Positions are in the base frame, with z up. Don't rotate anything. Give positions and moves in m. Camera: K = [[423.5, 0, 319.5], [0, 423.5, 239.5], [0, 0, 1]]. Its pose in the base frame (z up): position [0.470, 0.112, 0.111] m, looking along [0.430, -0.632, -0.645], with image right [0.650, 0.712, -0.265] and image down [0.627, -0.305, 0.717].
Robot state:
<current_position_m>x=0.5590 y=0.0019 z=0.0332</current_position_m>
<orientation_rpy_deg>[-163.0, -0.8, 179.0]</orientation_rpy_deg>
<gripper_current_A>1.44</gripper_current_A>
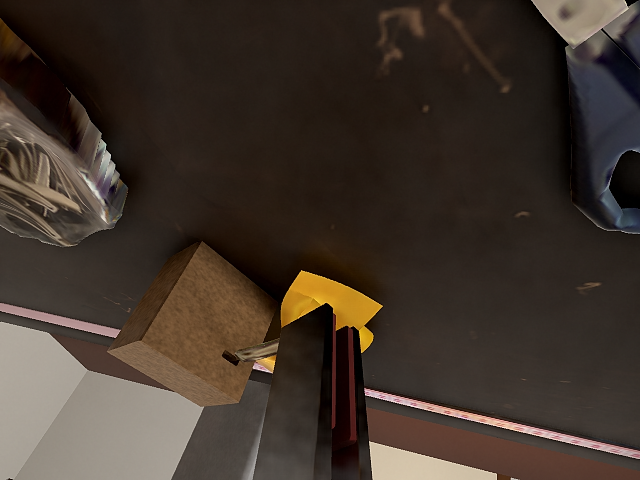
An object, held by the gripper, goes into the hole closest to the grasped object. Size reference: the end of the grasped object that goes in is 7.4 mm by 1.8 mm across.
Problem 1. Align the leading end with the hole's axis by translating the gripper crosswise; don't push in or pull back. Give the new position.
x=0.5575 y=0.0019 z=0.0340
